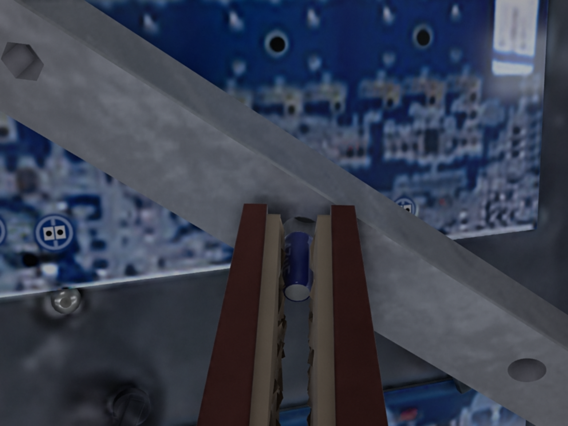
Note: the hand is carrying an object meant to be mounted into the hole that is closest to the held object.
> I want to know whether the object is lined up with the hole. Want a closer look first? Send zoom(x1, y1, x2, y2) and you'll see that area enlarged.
zoom(250, 190, 370, 310)
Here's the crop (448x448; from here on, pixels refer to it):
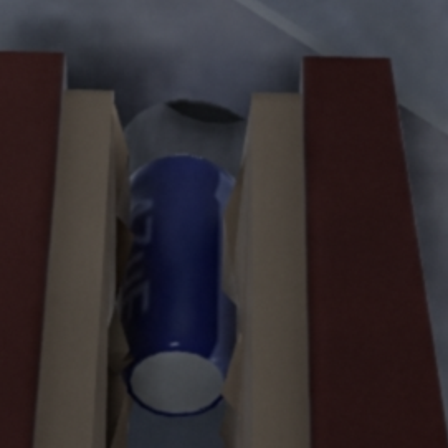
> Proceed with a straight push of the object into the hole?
Not yet. Tilt the object's rear end 8° left and 3° toward the camera, pivoting on its leading end. Then push it straight in.
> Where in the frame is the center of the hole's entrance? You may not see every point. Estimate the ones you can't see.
[193, 159]
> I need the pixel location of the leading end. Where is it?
[182, 188]
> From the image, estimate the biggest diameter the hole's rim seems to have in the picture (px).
152
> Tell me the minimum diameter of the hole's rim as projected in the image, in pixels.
114
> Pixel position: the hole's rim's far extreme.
[181, 215]
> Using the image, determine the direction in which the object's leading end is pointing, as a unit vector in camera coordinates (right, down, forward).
[0.04, -0.67, 0.74]
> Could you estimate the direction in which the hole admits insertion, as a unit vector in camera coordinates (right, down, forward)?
[0.16, -0.62, 0.77]
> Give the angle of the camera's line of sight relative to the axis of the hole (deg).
41
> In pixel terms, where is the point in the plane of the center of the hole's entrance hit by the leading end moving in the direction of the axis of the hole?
[188, 160]
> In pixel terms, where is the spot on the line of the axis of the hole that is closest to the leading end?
[187, 187]
